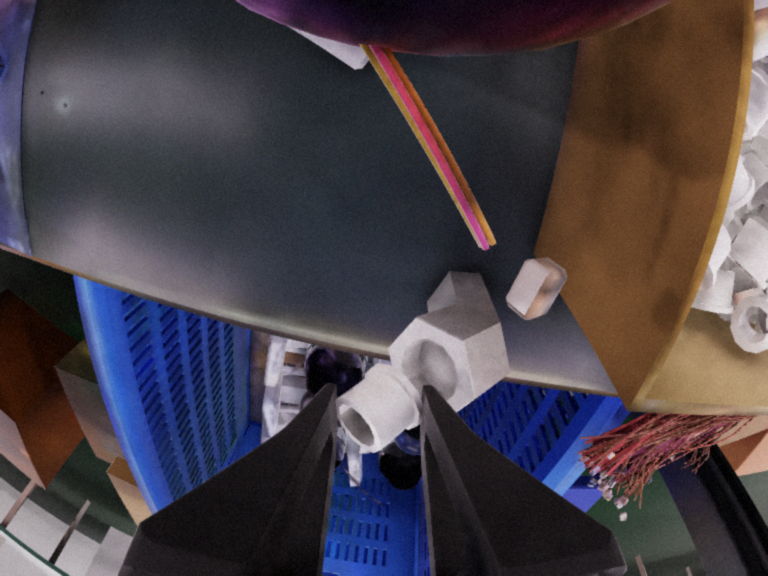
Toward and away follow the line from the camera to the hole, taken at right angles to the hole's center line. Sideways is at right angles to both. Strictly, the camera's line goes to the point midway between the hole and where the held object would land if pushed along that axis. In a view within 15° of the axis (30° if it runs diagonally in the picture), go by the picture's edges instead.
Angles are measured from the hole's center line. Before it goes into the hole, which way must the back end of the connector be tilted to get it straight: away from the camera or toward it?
The back end must be tilted 11° toward the camera.
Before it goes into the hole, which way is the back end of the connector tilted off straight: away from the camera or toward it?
The back end is tilted 11° away from the camera.
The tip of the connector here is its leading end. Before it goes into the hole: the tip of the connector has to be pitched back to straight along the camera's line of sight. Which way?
Away from the lens
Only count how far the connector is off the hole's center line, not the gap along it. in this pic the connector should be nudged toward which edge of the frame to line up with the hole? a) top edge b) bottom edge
a
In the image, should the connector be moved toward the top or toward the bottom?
Top
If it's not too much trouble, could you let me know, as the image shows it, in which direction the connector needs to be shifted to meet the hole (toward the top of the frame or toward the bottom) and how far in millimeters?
Toward the top of the frame, 2.0 mm
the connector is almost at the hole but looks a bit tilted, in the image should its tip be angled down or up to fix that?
its tip should be angled down.
